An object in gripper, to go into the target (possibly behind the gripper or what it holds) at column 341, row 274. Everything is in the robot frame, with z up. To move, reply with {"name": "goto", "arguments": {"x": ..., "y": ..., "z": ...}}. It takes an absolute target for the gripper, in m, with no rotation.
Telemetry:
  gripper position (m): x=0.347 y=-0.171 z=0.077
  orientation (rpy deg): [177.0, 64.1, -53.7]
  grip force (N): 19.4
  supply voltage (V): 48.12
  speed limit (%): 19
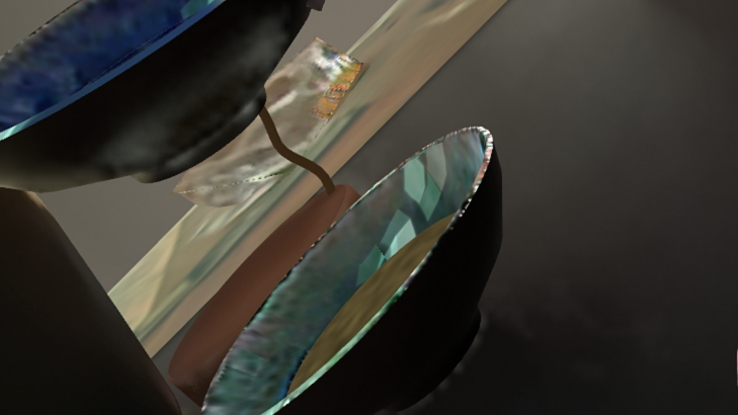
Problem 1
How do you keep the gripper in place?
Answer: {"name": "goto", "arguments": {"x": 0.347, "y": -0.171, "z": 0.077}}
